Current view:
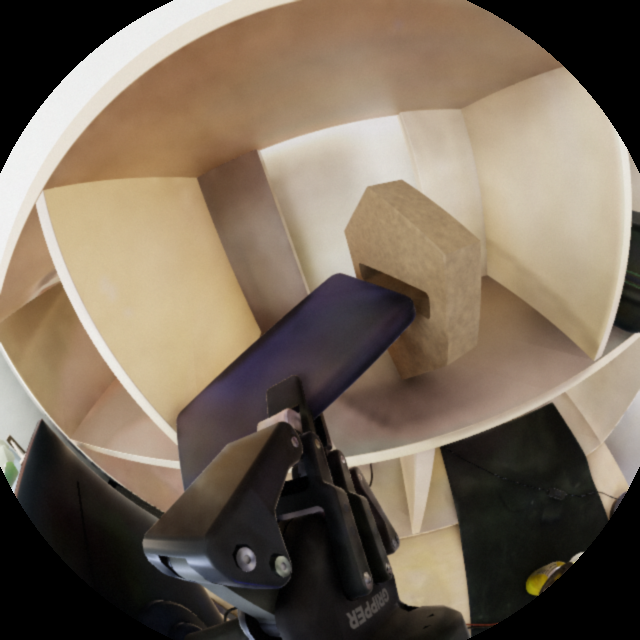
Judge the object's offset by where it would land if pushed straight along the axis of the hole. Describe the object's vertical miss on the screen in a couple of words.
Too far up

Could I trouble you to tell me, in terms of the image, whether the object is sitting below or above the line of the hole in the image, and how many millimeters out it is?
Above, 2.6 mm

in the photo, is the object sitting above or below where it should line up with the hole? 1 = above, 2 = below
1

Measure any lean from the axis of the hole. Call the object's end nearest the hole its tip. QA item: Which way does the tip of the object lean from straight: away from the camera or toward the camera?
The tip leans 3° away from the camera.

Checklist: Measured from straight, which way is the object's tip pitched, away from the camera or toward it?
The tip is pitched 3° away from the camera.

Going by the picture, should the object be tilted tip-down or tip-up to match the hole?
tip-down

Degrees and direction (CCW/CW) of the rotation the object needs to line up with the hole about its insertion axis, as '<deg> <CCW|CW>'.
4 CCW

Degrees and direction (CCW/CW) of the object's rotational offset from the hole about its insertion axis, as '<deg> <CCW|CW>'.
4 CW

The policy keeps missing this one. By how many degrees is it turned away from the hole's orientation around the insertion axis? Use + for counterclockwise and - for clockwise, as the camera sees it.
-4°
